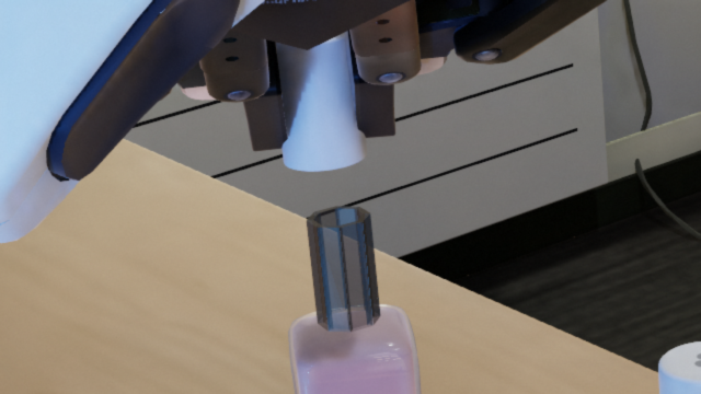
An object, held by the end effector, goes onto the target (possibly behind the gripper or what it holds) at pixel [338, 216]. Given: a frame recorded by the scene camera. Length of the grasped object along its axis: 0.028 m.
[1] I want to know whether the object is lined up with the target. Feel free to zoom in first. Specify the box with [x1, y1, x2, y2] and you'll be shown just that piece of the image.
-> [160, 0, 480, 320]
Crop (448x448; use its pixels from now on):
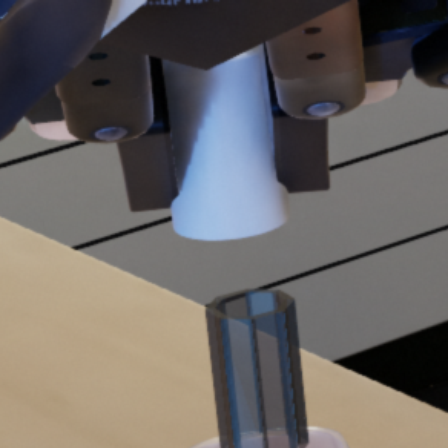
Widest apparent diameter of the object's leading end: 118 px
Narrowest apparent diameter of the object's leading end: 36 px
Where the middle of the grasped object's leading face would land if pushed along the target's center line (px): (240, 299)
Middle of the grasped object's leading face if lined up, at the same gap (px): (241, 225)
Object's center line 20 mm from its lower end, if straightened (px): (218, 94)
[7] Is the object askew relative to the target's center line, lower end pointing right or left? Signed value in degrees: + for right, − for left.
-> 0.3
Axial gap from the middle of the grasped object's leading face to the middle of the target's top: 13 mm
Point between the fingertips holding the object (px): (221, 130)
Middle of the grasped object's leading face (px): (232, 221)
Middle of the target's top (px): (250, 303)
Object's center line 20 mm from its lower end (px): (217, 93)
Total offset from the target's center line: 3 mm
